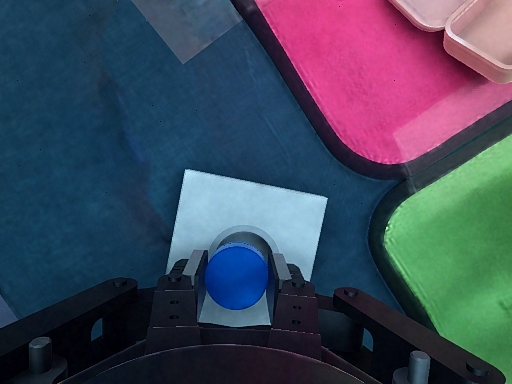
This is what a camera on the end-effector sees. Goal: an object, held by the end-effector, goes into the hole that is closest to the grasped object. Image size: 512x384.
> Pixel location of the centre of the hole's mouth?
(243, 261)
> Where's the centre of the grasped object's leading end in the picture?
(237, 271)
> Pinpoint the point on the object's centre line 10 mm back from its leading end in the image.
(237, 275)
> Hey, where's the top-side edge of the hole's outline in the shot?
(243, 231)
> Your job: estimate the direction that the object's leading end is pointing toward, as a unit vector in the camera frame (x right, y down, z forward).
[-0.04, 0.02, 1.00]
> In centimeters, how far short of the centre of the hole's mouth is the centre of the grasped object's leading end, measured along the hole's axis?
Unclear from nearly end-on: roughly 1.70 to 3.90 cm. A side view would settle it.
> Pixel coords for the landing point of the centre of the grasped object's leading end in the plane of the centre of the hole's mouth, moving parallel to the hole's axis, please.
(238, 261)
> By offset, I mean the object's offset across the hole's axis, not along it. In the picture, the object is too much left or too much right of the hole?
Too much left
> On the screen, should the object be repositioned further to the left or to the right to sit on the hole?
It should be repositioned further to the right.
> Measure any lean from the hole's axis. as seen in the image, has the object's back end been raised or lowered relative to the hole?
it's been raised.
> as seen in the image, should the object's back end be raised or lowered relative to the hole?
it should be lowered.
